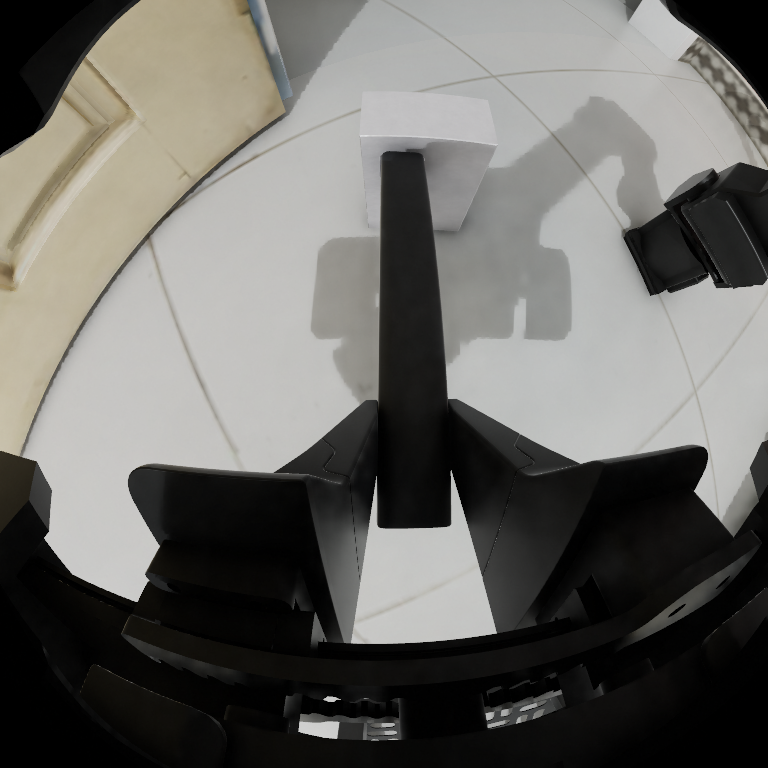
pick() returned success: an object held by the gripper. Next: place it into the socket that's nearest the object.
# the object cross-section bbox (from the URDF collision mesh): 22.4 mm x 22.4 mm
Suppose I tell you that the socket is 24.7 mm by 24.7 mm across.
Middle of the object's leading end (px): (401, 167)
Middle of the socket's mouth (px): (401, 167)
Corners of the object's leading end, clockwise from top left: (381, 150), (424, 152), (419, 183), (380, 182)
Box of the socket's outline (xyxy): [379, 153, 425, 180]
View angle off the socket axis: 51.3°
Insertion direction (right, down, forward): [0.01, -1.00, 0.02]
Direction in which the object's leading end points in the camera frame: [0.00, -0.95, 0.32]
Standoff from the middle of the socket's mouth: 4.6 mm
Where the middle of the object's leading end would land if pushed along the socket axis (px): (401, 161)
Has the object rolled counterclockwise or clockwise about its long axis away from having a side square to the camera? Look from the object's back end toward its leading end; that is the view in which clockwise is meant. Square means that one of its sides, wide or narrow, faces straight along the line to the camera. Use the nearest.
Clockwise
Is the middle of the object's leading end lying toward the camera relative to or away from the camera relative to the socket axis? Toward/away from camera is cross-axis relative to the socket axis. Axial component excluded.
Toward
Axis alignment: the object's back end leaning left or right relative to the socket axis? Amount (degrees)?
Right, 1.3°
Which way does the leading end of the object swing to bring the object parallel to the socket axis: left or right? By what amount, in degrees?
Right, 1.3°
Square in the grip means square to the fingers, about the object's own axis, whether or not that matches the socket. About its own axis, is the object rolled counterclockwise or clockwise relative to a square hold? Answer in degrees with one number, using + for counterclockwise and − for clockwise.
-1.7
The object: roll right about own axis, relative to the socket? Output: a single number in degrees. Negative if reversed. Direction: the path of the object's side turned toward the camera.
1.9
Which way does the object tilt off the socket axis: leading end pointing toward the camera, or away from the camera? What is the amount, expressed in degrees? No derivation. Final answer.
Away, 17.0°
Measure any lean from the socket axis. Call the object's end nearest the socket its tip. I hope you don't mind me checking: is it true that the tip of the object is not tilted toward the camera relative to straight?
Yes
